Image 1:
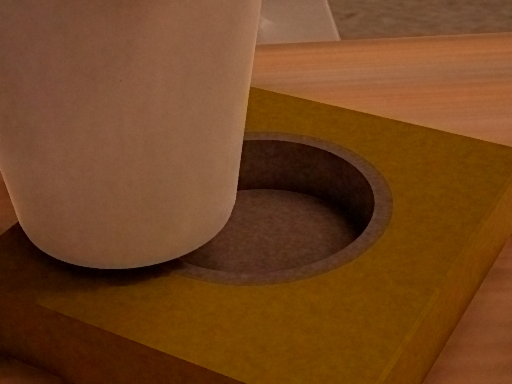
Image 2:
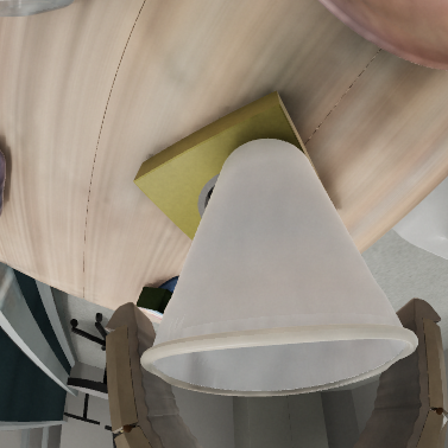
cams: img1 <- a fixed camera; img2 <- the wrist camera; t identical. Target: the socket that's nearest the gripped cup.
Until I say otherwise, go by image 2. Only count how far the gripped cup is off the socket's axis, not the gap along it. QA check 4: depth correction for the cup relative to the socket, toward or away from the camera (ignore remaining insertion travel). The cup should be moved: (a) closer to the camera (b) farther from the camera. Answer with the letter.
b

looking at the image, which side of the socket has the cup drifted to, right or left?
right

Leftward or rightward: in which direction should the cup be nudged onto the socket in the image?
Leftward
